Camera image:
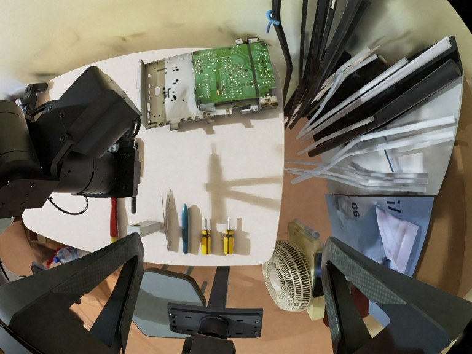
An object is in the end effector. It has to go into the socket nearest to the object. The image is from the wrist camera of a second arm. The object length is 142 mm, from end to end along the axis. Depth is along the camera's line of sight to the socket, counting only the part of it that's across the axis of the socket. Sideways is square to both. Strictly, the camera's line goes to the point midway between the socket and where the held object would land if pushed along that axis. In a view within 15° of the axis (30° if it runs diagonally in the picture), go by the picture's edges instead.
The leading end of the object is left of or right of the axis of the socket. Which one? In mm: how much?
5.8 mm left
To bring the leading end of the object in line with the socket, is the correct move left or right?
right
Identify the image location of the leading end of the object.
(133, 213)
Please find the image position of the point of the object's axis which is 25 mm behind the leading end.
(133, 199)
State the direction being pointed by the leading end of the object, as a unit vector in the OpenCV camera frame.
[0.01, 1.00, -0.05]
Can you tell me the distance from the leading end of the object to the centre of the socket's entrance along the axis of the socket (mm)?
23.0
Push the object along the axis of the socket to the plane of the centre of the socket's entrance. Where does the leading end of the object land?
(134, 226)
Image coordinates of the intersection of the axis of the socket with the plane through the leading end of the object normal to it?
(137, 212)
